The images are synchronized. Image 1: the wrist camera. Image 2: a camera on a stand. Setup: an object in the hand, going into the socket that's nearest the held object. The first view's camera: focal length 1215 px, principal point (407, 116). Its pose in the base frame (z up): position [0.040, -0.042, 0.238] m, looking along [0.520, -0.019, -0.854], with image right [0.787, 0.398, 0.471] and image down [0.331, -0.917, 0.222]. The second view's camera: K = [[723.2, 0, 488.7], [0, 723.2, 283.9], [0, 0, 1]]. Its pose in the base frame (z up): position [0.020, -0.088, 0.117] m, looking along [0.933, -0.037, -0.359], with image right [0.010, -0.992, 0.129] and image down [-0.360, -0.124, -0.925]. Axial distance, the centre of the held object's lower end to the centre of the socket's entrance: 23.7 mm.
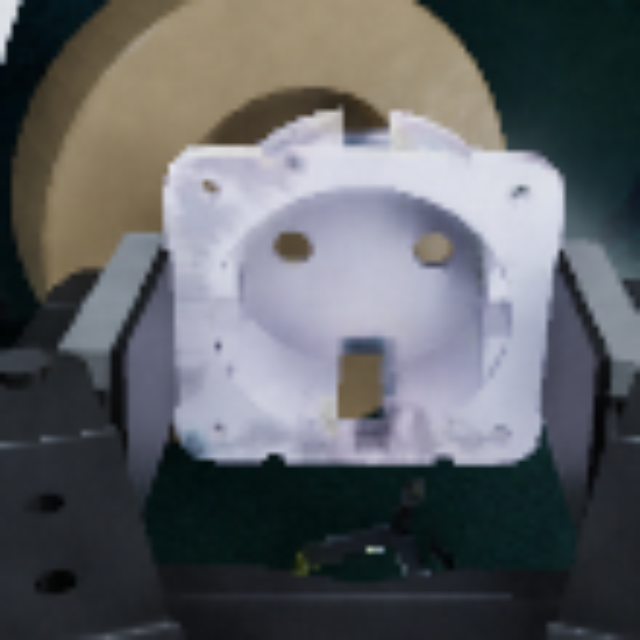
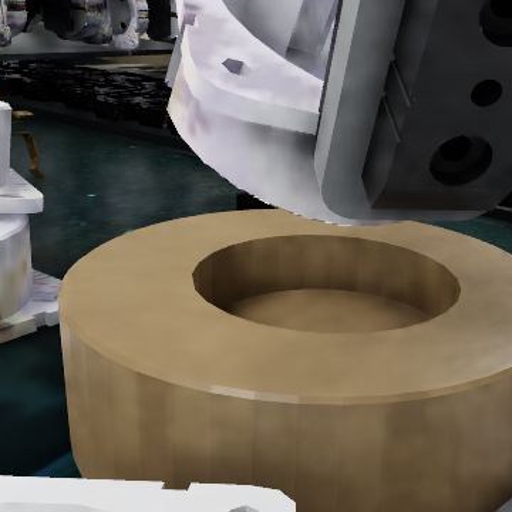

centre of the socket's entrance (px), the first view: (297, 220)
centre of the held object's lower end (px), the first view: (363, 243)
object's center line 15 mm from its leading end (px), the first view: (362, 303)
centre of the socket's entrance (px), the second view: (331, 276)
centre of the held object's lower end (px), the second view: (313, 130)
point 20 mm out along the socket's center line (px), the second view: (338, 155)
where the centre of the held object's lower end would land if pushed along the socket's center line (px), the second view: (307, 278)
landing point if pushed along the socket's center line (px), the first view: (295, 195)

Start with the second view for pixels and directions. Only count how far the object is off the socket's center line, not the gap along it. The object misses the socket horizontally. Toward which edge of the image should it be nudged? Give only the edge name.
right

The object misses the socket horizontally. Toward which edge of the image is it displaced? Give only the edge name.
left

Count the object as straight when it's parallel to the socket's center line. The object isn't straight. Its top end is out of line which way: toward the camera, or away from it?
toward

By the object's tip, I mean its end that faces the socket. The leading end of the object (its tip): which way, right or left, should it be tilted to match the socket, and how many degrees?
Right, 16°

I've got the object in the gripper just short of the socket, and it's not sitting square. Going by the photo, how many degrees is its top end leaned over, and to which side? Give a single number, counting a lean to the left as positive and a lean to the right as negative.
-16°

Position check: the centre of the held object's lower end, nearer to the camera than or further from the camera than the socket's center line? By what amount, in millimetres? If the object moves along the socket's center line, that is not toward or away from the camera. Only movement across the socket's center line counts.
nearer, 1.3 mm

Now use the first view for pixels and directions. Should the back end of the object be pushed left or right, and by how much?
Right, 26°

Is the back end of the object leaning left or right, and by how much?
Left, 26°
